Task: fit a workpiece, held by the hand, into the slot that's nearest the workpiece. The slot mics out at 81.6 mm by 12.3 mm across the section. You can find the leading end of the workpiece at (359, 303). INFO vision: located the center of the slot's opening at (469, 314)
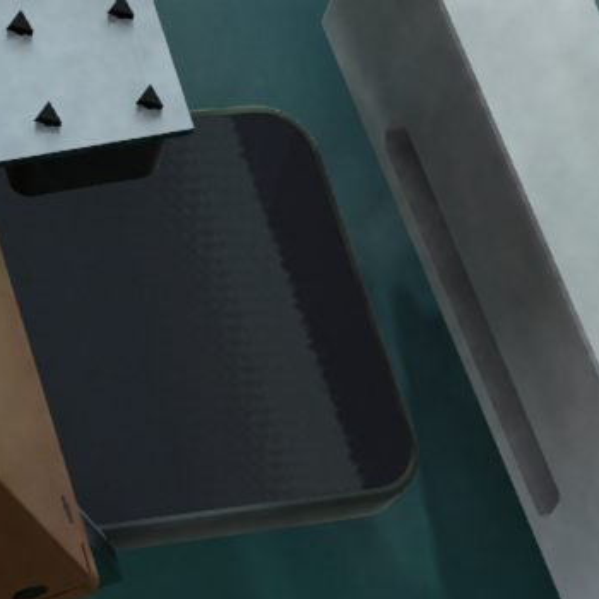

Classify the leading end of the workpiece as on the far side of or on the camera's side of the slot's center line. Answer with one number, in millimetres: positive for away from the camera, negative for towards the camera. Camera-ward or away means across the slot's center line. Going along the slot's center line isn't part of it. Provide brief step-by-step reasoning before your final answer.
Leading end at (359, 303), slot at (469, 314)
Gap along the axis ≈ 17.5 mm
Pushed straight in, it lands at (446, 282)
Its miss has a component of 14.8 px away from the camera
Scale that way ≈ 2.06 px/mm
Offset = 14.8 / 2.06 = 7.2 mm
Answer: +7.2
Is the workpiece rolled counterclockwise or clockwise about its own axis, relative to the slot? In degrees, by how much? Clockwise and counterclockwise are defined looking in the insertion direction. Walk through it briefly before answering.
Across its leading end, its midline runs from (304, 138) to (415, 474)
Matched to the slot, that would run from (302, 141) to (418, 471)
So it's rolled about 2° clockwise
Answer: Clockwise, 2°
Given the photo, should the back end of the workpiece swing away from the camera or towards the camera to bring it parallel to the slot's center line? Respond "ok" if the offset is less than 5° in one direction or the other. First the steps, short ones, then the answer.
If it were straight, the workpiece would be seen about 69° from end-on
It's seen about 61° from end-on
Its back end leans 69 - 61 = 8° towards the camera, so its leading end points away from the camera
Answer: Away
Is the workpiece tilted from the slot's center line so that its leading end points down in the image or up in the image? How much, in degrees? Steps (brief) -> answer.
Leading end at (359, 303)
50 mm back along its center line: (109, 330)
If it were straight, that would be at (101, 366)
The difference has a component of 32.9 px up in the image
At about 5.7 px/mm, that's 32.9 / 5.7 = 5.8 mm
Its back end leans asin(5.8 / 50) = 7° that way, so its leading end points down in the image
Answer: Down, 7°
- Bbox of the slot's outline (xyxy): [381, 106, 561, 526]
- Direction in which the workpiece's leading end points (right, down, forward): [0.85, -0.10, 0.52]
